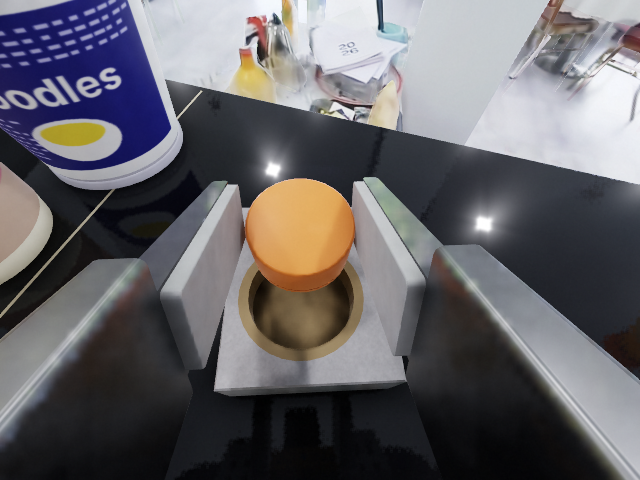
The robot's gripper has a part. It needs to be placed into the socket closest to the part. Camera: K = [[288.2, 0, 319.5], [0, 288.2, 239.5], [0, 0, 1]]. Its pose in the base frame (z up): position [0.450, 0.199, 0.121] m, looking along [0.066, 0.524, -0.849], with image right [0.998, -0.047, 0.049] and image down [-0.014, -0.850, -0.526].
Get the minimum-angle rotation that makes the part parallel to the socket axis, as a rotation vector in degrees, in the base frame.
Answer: [-8, 1, 0]
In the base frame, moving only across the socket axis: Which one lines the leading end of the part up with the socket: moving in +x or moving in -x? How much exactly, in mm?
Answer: -x, 0.2 mm
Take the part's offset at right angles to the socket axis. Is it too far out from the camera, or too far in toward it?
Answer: Too far out from the camera, 12.7 mm.
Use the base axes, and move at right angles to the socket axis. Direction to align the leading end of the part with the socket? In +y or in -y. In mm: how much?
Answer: -y, 12.7 mm
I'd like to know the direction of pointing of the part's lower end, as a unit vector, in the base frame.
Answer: [0.01, 0.14, -0.99]
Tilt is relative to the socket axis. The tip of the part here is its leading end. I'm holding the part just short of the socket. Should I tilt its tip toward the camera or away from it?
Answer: Toward the camera.
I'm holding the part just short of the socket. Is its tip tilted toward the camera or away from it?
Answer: Away from the camera.
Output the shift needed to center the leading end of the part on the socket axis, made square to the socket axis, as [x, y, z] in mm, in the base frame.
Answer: [-0.2, -12.7, 0.0]
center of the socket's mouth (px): [301, 294]
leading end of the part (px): [301, 246]
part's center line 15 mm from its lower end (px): [300, 226]
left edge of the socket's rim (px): [248, 295]
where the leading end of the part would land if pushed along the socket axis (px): [301, 262]
